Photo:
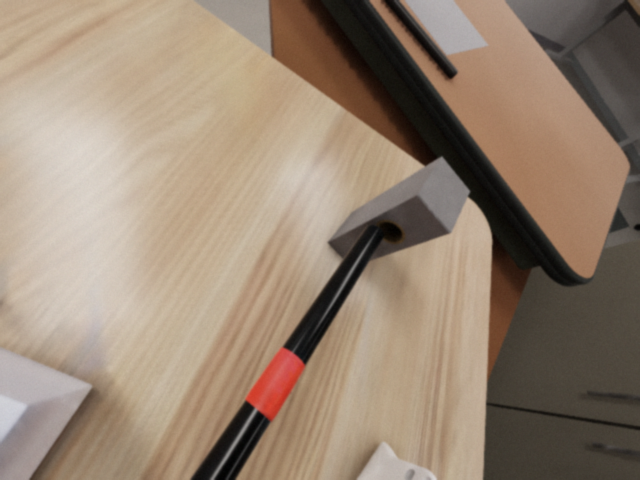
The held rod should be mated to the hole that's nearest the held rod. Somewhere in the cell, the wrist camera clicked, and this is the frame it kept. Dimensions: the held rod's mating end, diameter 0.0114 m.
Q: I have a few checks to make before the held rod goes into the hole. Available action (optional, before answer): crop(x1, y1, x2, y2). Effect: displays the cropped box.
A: crop(330, 190, 430, 290)
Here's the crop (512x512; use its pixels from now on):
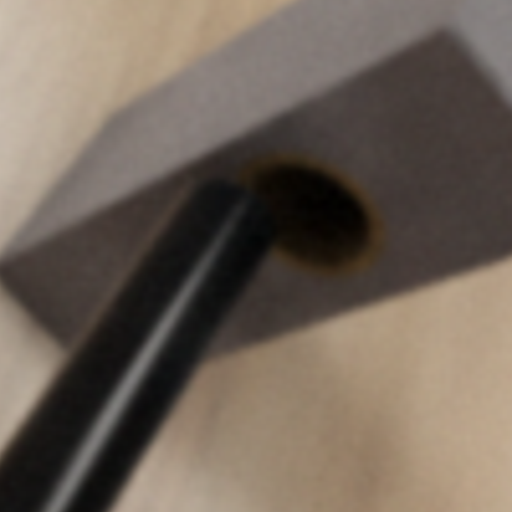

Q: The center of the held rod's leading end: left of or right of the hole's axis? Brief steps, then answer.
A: Leading end at (230, 214), hole at (306, 216)
Gap along the axis ≈ 5.5 mm
Pushed straight in, it lands at (252, 182)
Its miss has a component of 64.1 px left
Scale that way ≈ 9.26 px/mm
Offset = 64.1 / 9.26 = 6.9 mm
Answer: Left

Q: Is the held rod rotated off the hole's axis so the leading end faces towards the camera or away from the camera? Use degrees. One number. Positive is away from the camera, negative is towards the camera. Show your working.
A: If it were straight, the held rod would be seen about 50° from end-on
It's seen about 46° from end-on
Its rear end leans 50 - 46 = 4° towards the camera, so its leading end points away from the camera
Answer: +4

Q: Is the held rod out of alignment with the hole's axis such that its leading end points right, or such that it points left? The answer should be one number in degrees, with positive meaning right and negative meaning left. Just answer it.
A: -1
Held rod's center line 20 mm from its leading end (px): (149, 336)
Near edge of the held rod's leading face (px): (250, 182)
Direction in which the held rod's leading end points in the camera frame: [0.52, -0.63, 0.58]
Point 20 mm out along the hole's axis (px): (226, 340)
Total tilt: 3°
